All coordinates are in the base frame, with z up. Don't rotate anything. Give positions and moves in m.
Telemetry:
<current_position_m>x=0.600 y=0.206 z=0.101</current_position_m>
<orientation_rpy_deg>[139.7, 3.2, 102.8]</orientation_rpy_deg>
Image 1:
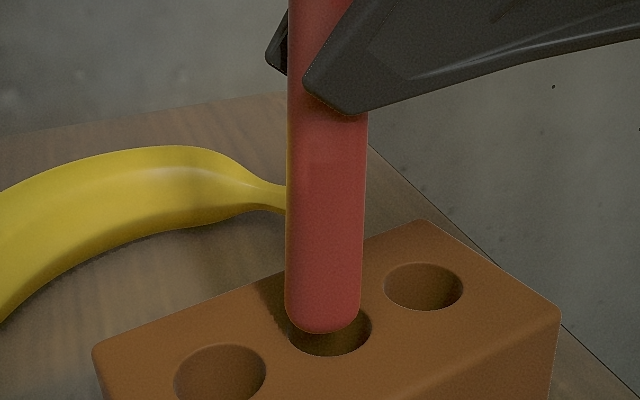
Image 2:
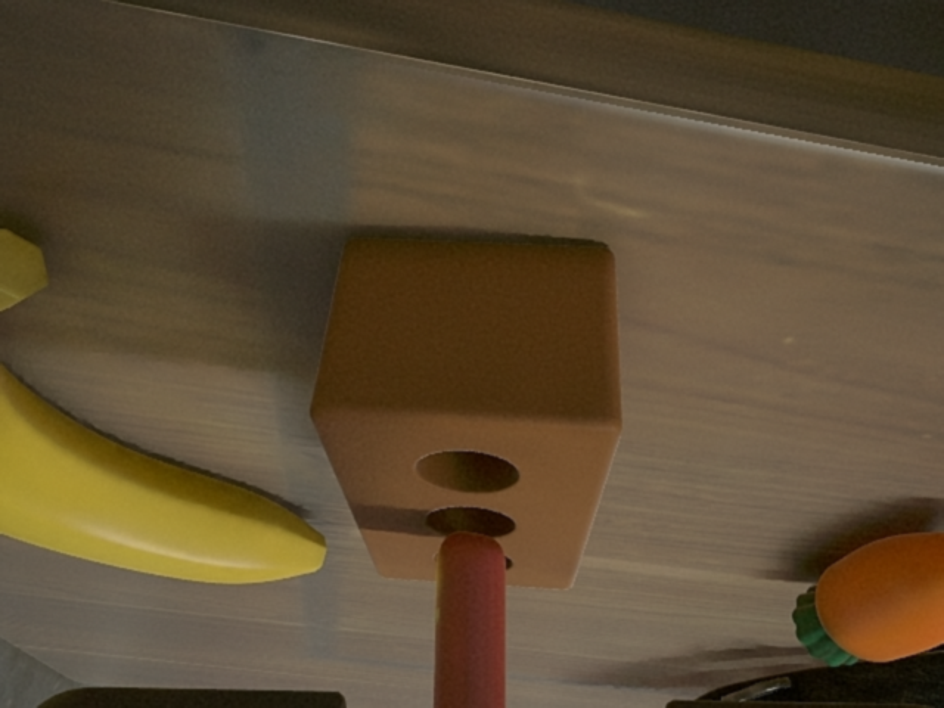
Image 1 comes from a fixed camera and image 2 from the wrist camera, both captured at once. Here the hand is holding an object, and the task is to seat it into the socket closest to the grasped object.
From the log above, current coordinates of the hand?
x=0.600 y=0.206 z=0.101

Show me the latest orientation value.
[139.7, 3.2, 102.8]

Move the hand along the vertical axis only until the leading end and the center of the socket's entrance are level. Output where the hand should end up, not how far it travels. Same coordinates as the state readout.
x=0.600 y=0.206 z=0.099

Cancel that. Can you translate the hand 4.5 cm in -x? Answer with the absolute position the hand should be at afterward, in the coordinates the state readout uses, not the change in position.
x=0.555 y=0.206 z=0.101
